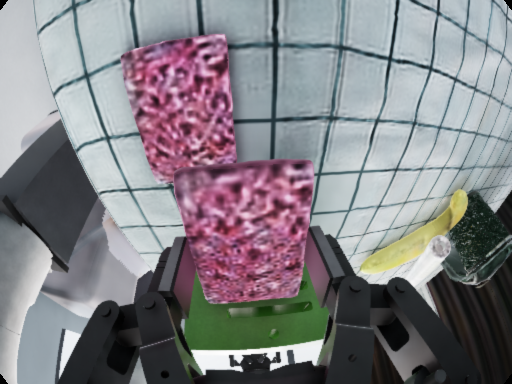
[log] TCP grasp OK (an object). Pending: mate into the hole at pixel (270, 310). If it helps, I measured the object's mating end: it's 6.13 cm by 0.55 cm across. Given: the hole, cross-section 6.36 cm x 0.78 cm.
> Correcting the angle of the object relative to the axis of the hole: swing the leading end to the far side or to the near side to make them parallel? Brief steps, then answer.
If it were straight, the object would be seen about 19° from end-on
It's seen about 34° from end-on
Its rear end leans 34 - 19 = 15° to the far side, so its leading end points to the near side
Answer: Far side
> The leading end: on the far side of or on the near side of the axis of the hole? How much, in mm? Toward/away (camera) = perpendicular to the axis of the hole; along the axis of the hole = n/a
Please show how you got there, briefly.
Leading end at (253, 299), hole at (270, 310)
Gap along the axis ≈ 16.5 mm
Pushed straight in, it lands at (252, 306)
Its miss has a component of 0.5 px to the far side
Scale that way ≈ 1.26 px/mm
Offset = 0.5 / 1.26 = 0.4 mm
Answer: 0.4 mm to the far side
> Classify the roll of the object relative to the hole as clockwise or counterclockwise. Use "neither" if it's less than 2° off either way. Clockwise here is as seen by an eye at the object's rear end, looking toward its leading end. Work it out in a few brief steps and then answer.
Across its leading end, its midline runs from (209, 301) to (297, 294)
Matched to the hole, that would run from (208, 301) to (296, 294)
So it's rolled about 1° clockwise
Answer: neither
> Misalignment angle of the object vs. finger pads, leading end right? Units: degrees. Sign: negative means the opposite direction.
-1
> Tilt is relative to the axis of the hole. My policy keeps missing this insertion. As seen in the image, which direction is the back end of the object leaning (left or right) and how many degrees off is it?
Left, 7 degrees
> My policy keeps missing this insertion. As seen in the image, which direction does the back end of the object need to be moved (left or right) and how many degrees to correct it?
Right, 7 degrees
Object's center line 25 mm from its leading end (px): (251, 276)
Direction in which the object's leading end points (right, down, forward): [0.03, 0.89, 0.46]
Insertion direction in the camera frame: [-0.04, 0.73, 0.68]
